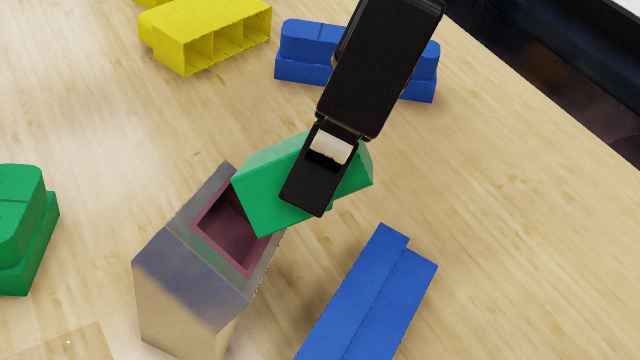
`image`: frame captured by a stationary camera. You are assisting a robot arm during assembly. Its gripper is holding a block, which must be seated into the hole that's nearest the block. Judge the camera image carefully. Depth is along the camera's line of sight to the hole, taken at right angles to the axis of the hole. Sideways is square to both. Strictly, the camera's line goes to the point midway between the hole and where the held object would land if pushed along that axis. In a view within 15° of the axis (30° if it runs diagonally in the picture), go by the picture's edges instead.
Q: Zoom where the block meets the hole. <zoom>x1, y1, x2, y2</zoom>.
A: <zoom>150, 10, 470, 330</zoom>
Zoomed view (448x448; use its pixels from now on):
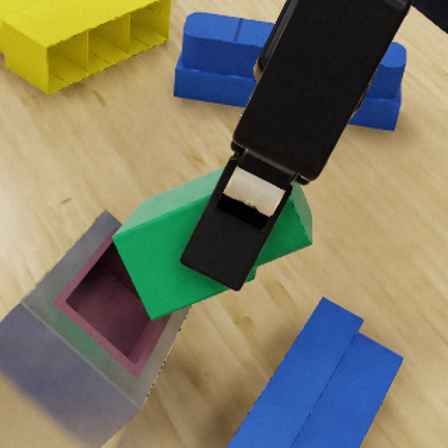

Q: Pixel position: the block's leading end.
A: (147, 256)

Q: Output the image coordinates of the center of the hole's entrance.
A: (125, 295)

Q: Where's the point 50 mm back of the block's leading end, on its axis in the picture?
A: (275, 203)

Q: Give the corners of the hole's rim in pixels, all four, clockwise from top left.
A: (117, 235), (176, 290), (135, 365), (64, 301)

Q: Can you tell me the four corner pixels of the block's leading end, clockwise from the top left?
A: (143, 200), (176, 272), (151, 322), (111, 237)

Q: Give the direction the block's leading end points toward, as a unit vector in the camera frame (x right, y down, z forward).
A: [-0.91, 0.38, 0.16]

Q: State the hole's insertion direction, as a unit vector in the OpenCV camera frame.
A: [-0.67, 0.65, 0.35]

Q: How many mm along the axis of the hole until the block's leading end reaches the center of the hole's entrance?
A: 16.2 mm

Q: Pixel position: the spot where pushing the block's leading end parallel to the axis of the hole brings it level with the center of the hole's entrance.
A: (118, 284)

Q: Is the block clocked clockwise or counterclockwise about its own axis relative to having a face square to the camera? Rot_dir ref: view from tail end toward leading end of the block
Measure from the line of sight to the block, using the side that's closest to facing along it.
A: Counterclockwise

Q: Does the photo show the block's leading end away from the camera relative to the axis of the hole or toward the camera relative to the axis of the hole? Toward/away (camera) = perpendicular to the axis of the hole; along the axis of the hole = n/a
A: Away

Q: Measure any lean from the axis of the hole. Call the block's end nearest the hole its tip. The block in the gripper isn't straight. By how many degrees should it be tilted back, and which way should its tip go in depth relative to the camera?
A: 10°, tip away from the camera

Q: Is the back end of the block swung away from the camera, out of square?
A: Yes

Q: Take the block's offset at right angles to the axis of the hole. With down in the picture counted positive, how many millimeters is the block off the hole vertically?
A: -4.6 mm

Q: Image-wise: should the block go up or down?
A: Down

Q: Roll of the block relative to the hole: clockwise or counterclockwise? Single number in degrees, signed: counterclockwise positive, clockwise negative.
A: -3

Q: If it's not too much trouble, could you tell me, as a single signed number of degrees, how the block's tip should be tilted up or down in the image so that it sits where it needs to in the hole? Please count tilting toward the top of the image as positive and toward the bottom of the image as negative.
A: -22°

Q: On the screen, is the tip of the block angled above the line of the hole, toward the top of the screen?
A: Yes
